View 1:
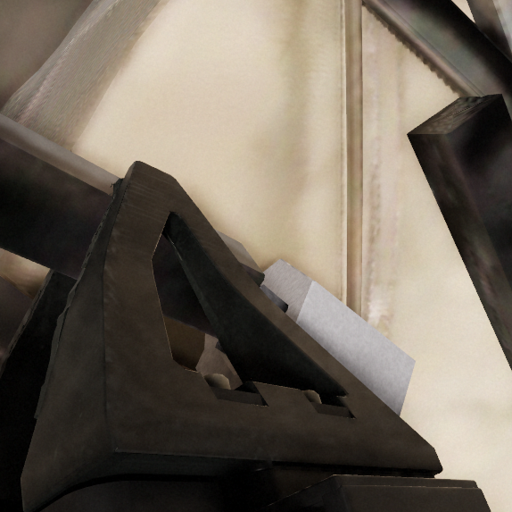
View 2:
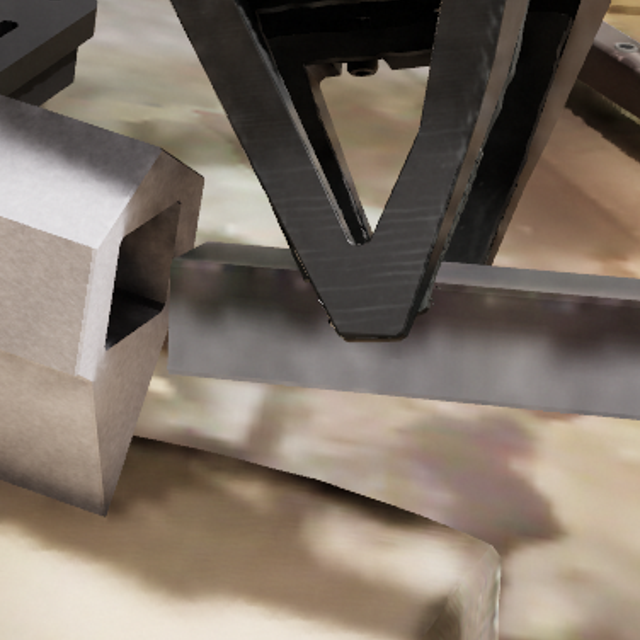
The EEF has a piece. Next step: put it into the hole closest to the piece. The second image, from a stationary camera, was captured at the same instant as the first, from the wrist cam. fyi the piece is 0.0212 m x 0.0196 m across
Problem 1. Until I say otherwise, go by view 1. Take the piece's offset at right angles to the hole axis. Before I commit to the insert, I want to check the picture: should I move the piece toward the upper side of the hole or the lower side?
Move it toward the lower side in the picture.
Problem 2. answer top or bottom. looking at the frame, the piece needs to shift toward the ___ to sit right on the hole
bottom
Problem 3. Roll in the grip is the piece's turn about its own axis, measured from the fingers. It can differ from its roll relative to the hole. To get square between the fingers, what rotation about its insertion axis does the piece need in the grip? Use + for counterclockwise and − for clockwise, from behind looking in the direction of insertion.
-23°
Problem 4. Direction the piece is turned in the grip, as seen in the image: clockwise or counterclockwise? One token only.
counterclockwise
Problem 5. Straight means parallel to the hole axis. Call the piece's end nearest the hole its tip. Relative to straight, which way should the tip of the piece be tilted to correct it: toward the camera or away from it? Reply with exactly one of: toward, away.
toward
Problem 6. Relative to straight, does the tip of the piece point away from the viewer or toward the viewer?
away
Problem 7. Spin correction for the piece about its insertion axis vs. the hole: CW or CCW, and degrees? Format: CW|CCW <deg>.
CCW 10
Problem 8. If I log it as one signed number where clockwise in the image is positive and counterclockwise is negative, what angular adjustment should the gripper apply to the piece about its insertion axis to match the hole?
-10°
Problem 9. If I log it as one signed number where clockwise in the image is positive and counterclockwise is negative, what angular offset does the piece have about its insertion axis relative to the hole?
10°
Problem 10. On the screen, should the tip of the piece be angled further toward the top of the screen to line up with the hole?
No
